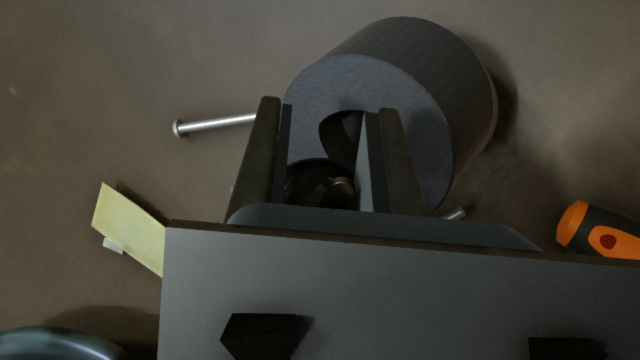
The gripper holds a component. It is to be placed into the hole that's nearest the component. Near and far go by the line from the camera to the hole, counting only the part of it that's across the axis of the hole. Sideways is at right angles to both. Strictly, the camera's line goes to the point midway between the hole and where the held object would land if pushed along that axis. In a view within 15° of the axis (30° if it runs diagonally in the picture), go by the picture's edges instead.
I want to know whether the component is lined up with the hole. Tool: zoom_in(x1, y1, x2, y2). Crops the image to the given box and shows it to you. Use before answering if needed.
zoom_in(250, 40, 470, 260)
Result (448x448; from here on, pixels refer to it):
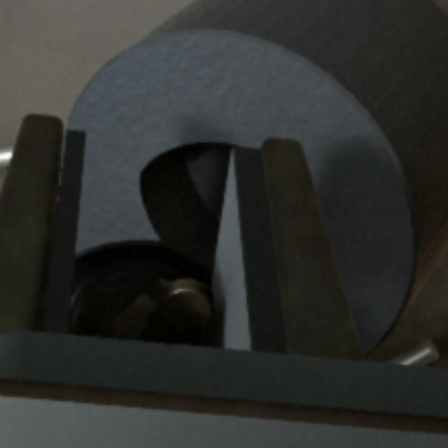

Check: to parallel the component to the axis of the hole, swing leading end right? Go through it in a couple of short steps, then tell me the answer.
Leading end at [140, 311]
10 mm back along its center line: [135, 367]
If it were straight, that would be at [98, 353]
The difference has a component of 35.5 px right
At about 8.99 px/mm, that's 35.5 / 8.99 = 3.9 mm
Its tail end leans asin(3.9 / 10) = 23° that way, so its leading end points left
Answer: yes
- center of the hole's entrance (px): [226, 219]
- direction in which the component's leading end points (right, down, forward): [0.06, -0.61, 0.79]
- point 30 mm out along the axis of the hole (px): [117, 331]
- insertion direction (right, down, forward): [0.46, -0.46, 0.76]
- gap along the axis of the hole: 24.6 mm
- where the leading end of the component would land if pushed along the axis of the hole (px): [227, 222]
